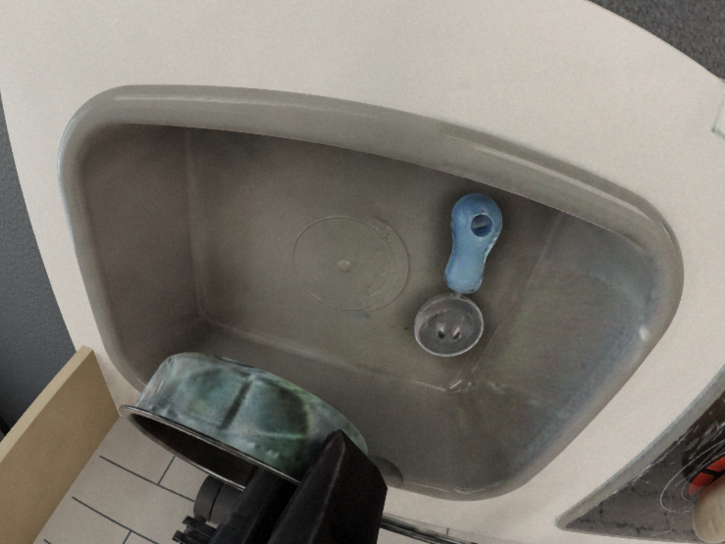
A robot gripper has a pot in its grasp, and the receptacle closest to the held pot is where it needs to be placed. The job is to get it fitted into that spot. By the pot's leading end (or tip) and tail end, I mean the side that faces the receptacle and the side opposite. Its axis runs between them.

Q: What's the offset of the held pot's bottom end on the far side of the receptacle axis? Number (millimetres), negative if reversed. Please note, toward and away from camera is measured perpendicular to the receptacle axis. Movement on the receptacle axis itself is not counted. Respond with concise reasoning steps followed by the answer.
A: Leading end at [264, 410], receptacle at [324, 354]
Gap along the axis ≈ 19.7 mm
Pushed straight in, it lands at [280, 375]
Its miss has a component of 35.3 px to the far side
Scale that way ≈ 1.58 px/mm
Offset = 35.3 / 1.58 = 22.3 mm
So: 22.3

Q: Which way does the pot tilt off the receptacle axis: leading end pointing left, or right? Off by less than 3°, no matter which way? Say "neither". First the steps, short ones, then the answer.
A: Leading end at [264, 410]
20 mm back along its center line: [243, 454]
If it were straight, that would be at [245, 450]
The difference has a component of 1.1 px left
At about 2.63 px/mm, that's 1.1 / 2.63 = 0.4 mm
Its tail end leans asin(0.4 / 20) = 1° that way, so its leading end points right
So: neither

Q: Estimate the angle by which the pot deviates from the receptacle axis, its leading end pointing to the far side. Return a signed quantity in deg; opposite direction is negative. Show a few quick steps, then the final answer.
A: If it were straight, the pot would be seen about 58° from end-on
It's seen about 73° from end-on
Its tail end leans 73 - 58 = 15° to the far side, so its leading end points to the near side
So: -15

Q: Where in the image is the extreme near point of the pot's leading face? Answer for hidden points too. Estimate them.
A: [274, 371]

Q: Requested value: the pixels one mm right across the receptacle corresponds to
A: 2.6
